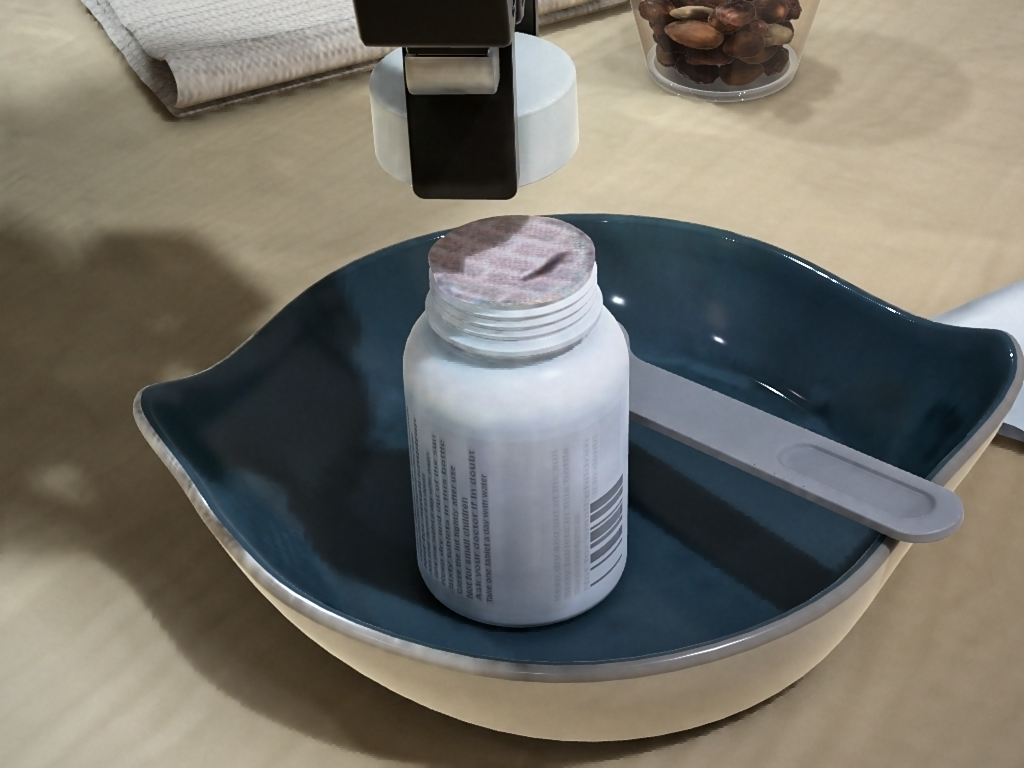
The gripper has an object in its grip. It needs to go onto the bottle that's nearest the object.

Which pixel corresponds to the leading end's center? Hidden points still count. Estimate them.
[476, 143]

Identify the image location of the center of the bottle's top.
[511, 256]

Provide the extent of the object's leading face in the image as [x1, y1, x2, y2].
[375, 96, 578, 195]

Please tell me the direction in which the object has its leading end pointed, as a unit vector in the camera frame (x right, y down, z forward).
[0.05, 0.81, 0.59]

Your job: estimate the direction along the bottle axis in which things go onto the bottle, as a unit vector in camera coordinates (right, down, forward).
[0.03, 0.81, 0.59]

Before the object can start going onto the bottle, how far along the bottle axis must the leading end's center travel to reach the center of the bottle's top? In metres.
0.0191 m

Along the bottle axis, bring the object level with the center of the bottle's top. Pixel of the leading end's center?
[480, 219]

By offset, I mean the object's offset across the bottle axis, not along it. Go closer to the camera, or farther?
Closer.

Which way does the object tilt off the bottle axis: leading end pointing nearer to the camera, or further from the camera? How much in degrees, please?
0°
